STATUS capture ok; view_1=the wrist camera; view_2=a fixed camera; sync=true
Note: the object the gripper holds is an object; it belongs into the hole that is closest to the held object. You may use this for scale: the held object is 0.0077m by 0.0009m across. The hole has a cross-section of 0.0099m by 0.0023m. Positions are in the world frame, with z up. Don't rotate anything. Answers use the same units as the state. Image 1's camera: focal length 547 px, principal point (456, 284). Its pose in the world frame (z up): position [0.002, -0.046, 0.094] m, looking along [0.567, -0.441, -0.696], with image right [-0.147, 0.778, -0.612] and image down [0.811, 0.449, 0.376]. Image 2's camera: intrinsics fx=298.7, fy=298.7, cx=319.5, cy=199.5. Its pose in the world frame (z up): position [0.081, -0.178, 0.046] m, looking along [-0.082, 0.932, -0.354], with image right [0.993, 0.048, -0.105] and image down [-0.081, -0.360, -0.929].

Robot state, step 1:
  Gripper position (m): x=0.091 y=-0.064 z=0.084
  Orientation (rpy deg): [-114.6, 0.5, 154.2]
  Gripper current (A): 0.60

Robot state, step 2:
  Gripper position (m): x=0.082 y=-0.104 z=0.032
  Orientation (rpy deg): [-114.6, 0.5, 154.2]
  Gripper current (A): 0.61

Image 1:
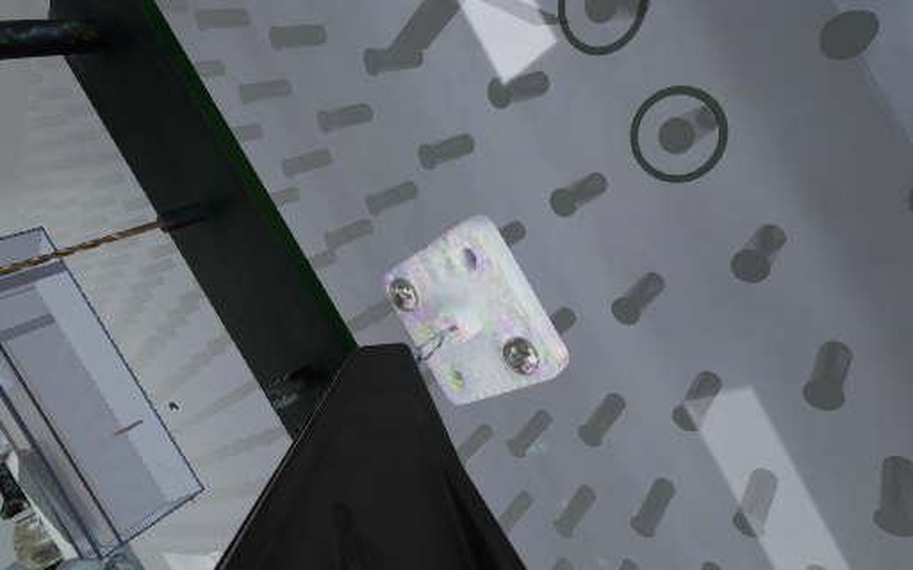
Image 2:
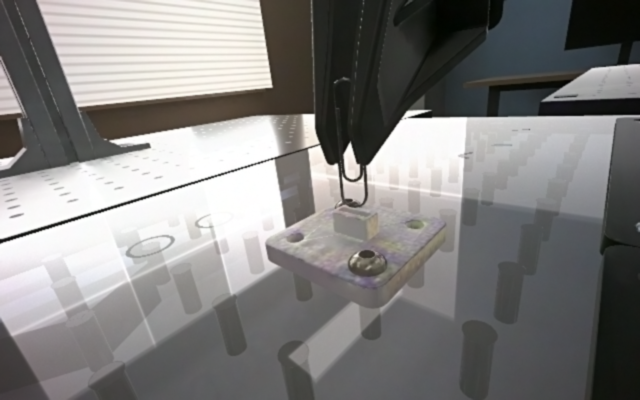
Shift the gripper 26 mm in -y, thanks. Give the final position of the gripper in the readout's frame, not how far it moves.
x=0.082 y=-0.130 z=0.032
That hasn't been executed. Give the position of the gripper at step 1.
x=0.091 y=-0.064 z=0.084
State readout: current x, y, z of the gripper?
x=0.082 y=-0.104 z=0.032
